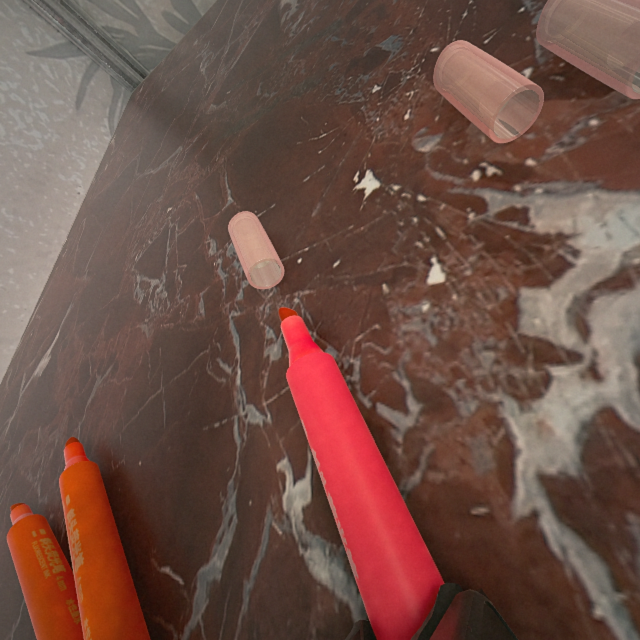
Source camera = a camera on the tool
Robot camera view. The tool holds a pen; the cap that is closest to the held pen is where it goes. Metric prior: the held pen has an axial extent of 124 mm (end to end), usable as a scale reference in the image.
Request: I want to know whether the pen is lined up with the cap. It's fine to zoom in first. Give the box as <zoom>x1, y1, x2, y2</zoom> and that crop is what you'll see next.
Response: <zoom>210, 220, 370, 380</zoom>
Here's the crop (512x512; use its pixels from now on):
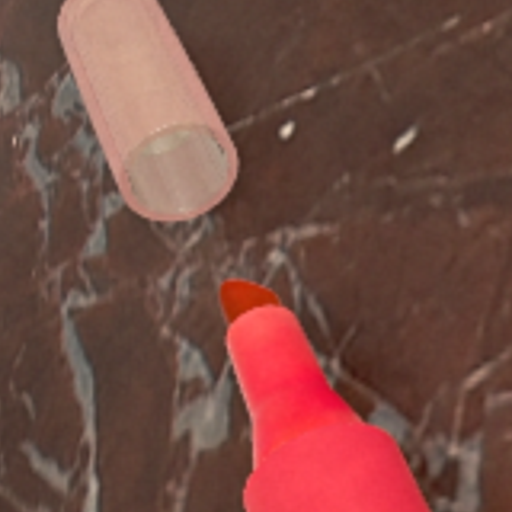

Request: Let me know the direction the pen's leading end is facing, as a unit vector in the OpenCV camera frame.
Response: [-0.34, -0.67, 0.66]

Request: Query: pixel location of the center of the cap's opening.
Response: (180, 174)

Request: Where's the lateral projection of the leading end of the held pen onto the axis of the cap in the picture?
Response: (230, 285)

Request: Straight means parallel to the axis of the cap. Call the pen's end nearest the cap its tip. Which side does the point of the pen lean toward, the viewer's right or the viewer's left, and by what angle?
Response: The viewer's right, 2°

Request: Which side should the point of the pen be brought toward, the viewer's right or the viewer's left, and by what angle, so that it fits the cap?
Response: The viewer's left, 2°

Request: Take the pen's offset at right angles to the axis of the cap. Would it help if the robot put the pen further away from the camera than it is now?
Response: No

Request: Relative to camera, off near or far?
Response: Far

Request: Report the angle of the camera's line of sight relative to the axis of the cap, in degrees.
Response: 40°

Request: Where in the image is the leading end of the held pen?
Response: (243, 287)

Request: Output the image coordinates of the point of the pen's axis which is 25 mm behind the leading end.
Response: (317, 467)

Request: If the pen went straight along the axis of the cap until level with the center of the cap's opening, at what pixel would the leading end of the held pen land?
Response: (192, 177)

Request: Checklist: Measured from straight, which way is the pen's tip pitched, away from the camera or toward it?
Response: The tip is pitched 2° away from the camera.

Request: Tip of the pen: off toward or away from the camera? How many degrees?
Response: Away, 2°
